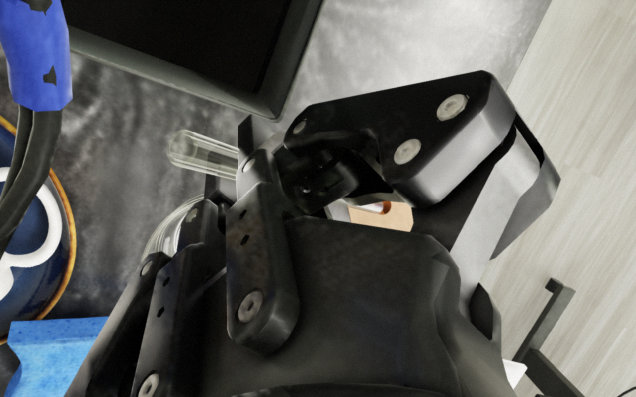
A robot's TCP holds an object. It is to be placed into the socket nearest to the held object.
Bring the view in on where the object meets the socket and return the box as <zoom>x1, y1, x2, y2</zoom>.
<zoom>330, 160, 430, 260</zoom>
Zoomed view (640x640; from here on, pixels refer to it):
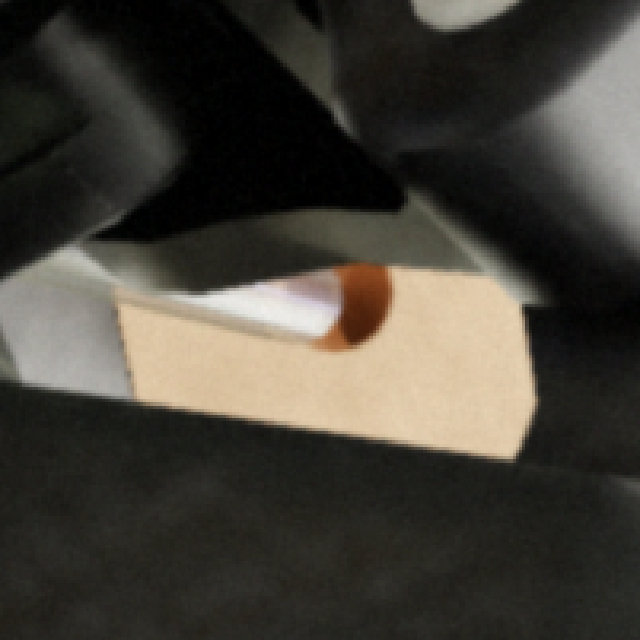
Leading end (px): x=296, y=297
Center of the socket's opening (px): x=333, y=292
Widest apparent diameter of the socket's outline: 119 px
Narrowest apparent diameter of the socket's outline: 115 px
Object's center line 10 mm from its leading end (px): x=273, y=290
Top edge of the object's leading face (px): x=296, y=250
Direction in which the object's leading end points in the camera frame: [0.37, 0.09, 0.93]
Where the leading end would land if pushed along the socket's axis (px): x=356, y=313
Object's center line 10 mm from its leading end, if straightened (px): x=272, y=290

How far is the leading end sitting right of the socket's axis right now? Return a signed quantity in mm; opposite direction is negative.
3

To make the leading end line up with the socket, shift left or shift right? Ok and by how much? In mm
3 mm left

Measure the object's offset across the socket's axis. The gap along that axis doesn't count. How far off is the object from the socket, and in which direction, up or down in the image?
3 mm down

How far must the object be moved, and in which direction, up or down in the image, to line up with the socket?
3 mm up
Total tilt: 0°
